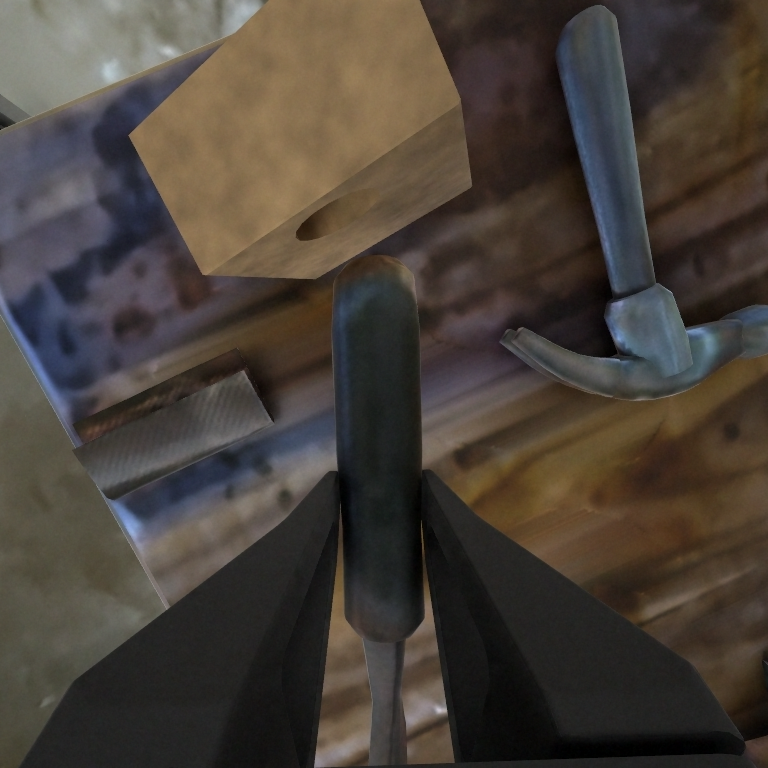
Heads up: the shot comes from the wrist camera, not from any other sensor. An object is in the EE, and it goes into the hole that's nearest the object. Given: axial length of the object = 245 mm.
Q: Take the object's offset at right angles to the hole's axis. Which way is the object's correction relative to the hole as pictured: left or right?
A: Left

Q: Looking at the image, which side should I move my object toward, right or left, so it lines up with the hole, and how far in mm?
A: Left, 3.4 mm

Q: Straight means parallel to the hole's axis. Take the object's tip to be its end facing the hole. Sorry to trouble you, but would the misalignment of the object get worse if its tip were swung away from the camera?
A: Yes

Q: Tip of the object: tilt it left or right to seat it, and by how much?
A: Left by 22°

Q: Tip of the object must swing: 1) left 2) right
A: 1

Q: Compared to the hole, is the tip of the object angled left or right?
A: Right.

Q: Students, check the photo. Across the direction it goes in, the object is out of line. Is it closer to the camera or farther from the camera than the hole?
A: Farther

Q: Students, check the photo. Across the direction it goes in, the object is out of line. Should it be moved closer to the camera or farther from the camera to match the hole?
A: Closer

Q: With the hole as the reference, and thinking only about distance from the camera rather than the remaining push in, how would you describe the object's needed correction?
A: Closer to the camera
